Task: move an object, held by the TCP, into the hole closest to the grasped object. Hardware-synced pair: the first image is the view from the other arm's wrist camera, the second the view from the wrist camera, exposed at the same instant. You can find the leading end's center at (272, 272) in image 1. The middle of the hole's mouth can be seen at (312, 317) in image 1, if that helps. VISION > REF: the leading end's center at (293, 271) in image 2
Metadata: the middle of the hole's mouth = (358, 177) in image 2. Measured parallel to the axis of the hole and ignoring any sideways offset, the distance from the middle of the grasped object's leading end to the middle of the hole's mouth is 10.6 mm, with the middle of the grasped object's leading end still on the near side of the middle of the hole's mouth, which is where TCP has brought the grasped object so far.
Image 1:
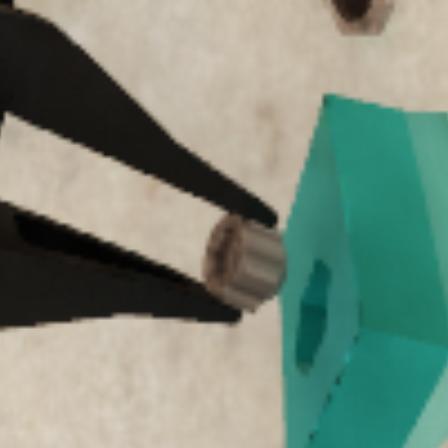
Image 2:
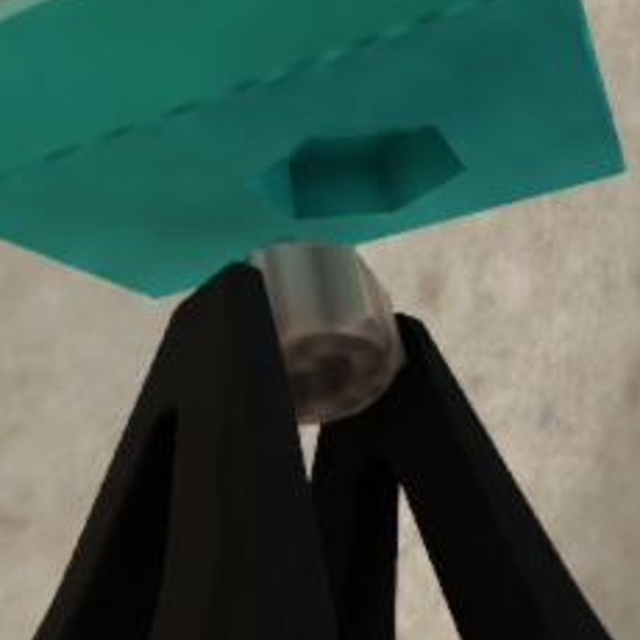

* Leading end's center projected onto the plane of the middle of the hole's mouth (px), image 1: (312, 281)

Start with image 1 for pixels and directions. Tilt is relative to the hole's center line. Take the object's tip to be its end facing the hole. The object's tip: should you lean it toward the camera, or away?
toward

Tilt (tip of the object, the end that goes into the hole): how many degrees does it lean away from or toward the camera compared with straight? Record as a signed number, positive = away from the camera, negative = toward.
19°
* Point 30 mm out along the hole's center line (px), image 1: (198, 290)

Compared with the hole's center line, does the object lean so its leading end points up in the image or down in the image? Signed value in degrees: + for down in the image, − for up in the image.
6

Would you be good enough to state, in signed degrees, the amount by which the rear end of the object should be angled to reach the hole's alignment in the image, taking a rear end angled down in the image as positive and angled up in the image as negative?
+6°

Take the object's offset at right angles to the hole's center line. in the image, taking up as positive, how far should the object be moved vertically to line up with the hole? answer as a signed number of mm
-7.6 mm

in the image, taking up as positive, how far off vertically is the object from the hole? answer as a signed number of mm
+7.6 mm
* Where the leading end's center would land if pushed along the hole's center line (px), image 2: (284, 192)
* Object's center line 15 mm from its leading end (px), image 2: (310, 378)

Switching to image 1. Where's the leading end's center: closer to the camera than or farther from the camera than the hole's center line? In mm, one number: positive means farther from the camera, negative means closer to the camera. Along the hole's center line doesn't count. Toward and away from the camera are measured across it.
6.1

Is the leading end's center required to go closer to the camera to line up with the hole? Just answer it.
Yes
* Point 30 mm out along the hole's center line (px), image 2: (396, 423)

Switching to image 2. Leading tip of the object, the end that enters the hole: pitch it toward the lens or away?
Toward the lens
